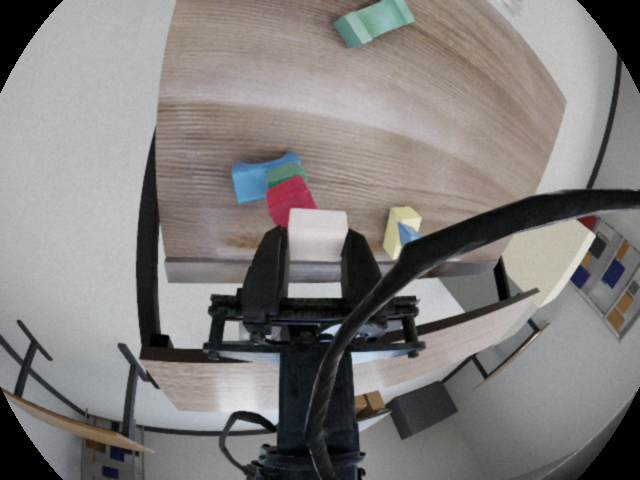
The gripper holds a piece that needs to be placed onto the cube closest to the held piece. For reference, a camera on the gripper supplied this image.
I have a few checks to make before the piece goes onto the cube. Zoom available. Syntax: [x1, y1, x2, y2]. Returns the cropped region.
[200, 130, 360, 290]
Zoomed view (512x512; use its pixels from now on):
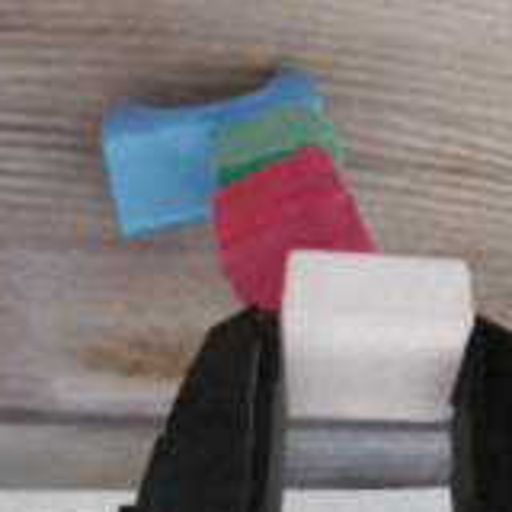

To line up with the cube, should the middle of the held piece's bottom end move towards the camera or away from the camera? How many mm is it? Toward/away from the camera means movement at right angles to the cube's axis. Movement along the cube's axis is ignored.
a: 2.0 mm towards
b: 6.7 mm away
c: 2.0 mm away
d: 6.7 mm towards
c

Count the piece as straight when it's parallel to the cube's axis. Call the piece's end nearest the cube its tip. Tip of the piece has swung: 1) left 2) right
2

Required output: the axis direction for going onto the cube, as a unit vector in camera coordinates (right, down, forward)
[-0.26, -0.56, 0.78]

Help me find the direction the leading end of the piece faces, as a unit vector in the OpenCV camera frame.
[0.00, -0.80, 0.60]

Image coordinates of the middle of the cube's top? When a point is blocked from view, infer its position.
[309, 280]

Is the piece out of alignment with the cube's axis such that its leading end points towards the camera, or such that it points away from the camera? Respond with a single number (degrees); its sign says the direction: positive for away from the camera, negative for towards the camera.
-13

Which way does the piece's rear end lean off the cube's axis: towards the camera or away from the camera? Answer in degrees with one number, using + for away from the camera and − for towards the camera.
13

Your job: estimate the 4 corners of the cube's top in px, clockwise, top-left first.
[211, 253], [348, 189], [398, 305], [275, 363]

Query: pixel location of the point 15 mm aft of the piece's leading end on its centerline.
[370, 374]

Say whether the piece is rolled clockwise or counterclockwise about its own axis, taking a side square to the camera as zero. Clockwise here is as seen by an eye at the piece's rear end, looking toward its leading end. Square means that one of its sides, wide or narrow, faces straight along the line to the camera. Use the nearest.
Clockwise

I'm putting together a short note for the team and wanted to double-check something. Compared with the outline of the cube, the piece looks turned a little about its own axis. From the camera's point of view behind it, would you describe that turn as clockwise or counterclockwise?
Clockwise

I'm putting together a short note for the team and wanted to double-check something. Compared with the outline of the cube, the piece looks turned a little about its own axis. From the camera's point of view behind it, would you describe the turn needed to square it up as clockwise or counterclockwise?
Counterclockwise

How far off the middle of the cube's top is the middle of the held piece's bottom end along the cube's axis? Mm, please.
20.4 mm

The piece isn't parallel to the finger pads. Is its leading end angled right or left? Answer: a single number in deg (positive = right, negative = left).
1

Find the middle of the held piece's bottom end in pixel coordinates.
[371, 307]

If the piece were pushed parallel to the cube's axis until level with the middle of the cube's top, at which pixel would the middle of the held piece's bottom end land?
[347, 255]

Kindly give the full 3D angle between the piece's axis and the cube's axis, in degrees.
23 degrees
